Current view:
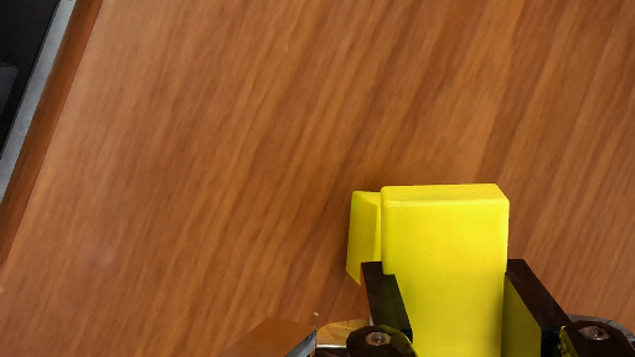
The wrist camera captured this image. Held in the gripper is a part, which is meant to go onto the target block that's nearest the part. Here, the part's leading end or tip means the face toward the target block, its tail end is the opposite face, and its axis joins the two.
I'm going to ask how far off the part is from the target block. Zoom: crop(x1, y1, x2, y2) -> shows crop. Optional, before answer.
crop(270, 47, 580, 357)
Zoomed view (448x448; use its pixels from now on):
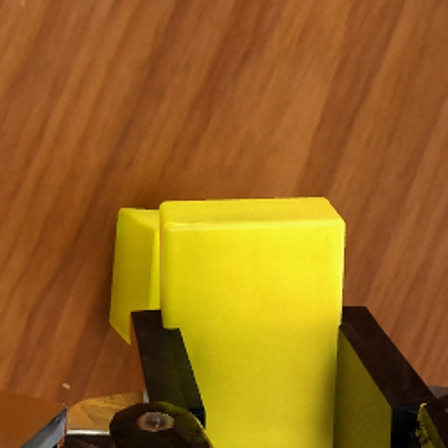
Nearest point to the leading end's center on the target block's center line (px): (283, 349)

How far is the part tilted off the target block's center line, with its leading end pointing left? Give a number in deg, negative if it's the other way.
-12

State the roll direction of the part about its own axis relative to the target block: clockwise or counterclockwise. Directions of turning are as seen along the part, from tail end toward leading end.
Counterclockwise

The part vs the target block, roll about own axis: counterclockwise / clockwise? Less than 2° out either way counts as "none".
Counterclockwise
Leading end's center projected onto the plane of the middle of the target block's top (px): (176, 309)

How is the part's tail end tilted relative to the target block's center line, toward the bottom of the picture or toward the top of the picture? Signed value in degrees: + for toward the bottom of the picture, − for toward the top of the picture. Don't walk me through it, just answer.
6

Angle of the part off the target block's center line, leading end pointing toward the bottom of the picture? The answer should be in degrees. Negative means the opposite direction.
-6

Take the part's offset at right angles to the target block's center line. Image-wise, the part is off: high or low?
Low
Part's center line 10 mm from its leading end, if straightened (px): (262, 380)
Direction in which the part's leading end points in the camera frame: [-0.01, -0.24, 0.97]
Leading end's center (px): (240, 361)
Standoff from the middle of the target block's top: 35.7 mm
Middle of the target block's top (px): (212, 299)
